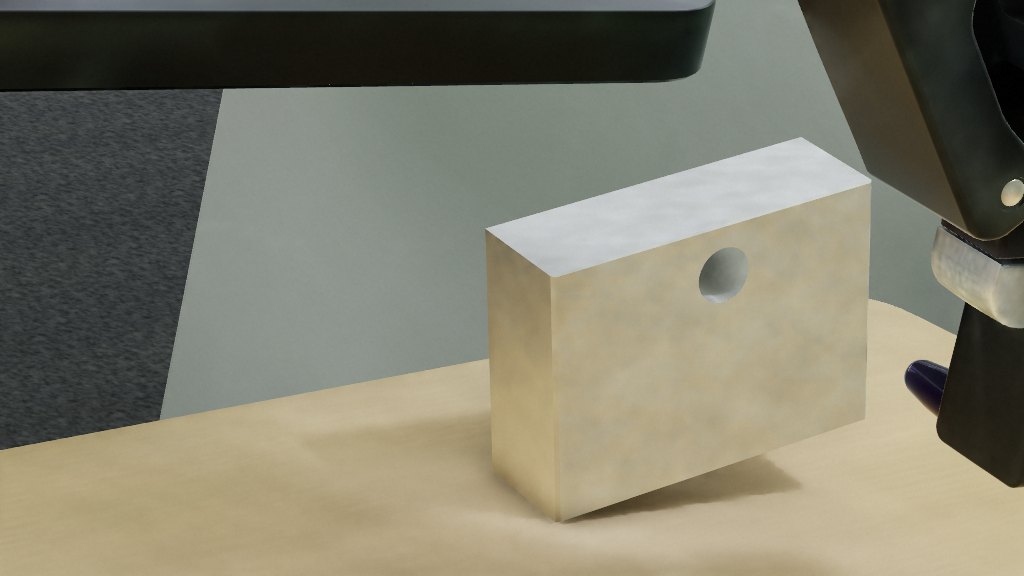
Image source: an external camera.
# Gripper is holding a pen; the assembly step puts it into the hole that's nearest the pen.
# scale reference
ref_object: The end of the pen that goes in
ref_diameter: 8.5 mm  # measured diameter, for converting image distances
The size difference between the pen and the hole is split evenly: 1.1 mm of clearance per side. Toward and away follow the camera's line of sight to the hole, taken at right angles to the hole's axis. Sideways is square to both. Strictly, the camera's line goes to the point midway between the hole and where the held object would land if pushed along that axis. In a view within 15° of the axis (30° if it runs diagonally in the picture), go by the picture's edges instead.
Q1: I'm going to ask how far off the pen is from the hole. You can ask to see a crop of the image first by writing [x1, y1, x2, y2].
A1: [604, 10, 1024, 430]
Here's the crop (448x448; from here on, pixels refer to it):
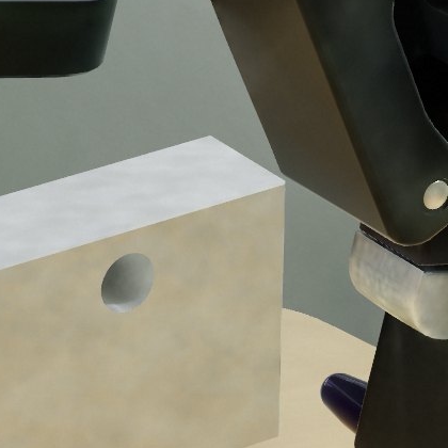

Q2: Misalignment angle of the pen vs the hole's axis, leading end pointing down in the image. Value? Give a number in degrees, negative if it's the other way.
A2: 0

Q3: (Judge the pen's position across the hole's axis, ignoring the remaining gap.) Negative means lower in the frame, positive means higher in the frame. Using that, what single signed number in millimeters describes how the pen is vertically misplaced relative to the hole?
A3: +4.4 mm

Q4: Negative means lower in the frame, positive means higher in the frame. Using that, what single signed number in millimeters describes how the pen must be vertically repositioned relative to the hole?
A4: -4.4 mm

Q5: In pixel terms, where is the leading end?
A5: (330, 386)

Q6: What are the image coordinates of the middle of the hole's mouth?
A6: (127, 282)

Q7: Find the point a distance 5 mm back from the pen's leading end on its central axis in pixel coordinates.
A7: (350, 399)

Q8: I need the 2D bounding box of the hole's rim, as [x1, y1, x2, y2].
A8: [101, 253, 154, 312]

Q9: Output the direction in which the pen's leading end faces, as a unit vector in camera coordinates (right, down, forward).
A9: [-0.51, -0.39, 0.77]

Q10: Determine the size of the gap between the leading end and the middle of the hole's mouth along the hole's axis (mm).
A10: 53.5 mm

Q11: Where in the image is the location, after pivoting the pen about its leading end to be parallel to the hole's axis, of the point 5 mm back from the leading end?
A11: (350, 399)

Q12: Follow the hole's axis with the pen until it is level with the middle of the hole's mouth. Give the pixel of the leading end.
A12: (135, 255)
